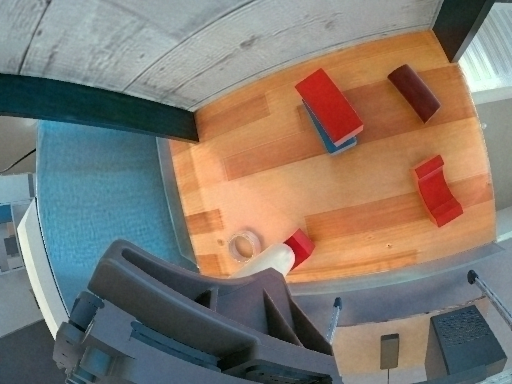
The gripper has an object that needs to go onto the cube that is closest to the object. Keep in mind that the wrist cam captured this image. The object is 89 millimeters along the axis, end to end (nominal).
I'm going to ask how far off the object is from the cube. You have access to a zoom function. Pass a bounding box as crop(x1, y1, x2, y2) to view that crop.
crop(240, 210, 340, 310)
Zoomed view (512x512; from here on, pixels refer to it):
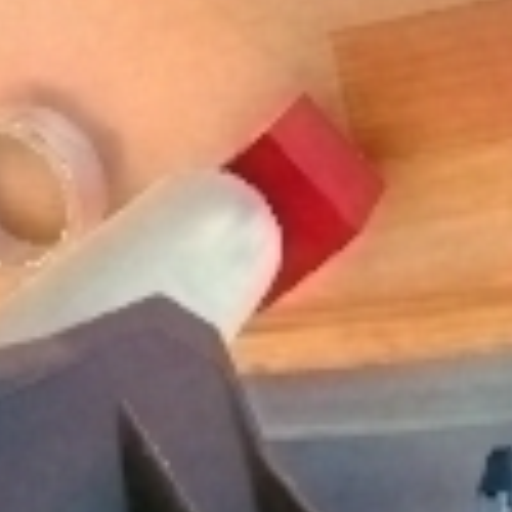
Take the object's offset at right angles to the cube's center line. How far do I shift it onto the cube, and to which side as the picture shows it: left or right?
5 mm to the right
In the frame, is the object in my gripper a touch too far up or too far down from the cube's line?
up
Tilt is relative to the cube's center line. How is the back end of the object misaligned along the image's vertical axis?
Tilted up
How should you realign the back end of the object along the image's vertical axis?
Tilt it down
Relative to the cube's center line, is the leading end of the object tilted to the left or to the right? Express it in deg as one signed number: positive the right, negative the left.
-3.3
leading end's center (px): (205, 241)
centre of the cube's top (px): (262, 225)
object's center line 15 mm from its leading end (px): (181, 267)
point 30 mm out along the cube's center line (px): (213, 283)
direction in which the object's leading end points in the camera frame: [0.37, -0.03, 0.93]
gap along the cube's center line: 19 mm
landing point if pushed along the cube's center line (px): (237, 208)
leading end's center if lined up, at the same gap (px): (232, 261)
